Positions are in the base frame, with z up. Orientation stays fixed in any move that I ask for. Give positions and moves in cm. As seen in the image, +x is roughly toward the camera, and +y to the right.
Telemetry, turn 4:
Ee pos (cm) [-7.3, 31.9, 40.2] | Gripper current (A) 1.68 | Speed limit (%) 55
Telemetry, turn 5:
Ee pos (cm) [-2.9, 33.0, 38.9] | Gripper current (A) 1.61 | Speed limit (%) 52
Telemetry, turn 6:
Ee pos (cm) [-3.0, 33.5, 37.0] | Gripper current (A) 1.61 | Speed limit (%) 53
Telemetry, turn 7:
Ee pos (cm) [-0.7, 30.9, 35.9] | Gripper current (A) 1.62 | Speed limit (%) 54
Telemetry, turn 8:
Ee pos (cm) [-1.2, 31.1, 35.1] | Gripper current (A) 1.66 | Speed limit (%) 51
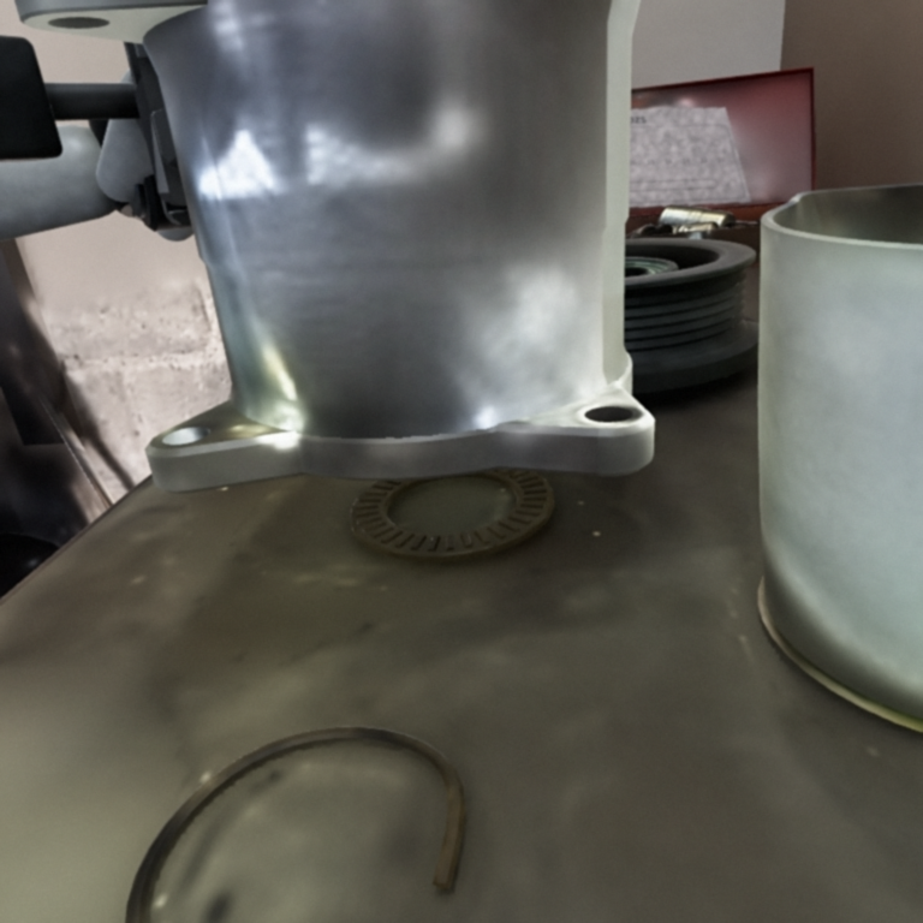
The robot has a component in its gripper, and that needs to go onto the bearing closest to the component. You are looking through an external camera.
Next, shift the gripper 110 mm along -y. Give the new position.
[-1.2, 20.1, 35.1]
